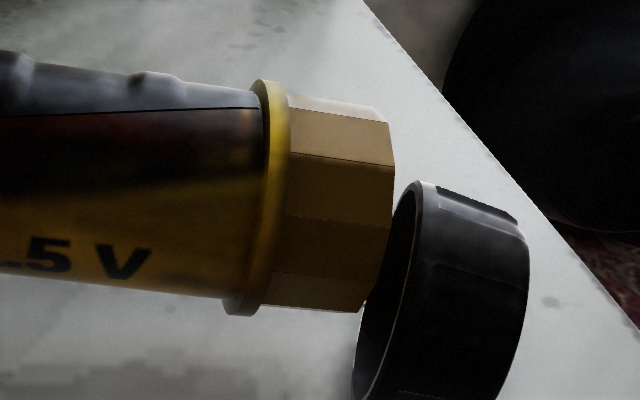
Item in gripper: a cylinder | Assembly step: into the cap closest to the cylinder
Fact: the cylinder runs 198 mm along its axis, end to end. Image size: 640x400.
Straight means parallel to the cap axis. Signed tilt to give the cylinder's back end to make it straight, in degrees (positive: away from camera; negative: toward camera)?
+12°
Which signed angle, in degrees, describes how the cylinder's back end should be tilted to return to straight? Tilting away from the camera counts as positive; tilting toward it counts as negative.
+12°
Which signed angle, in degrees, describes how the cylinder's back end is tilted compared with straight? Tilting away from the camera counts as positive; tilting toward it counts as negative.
-12°
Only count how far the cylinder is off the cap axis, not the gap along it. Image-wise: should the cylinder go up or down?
Down
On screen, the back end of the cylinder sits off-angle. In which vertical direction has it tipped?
Down
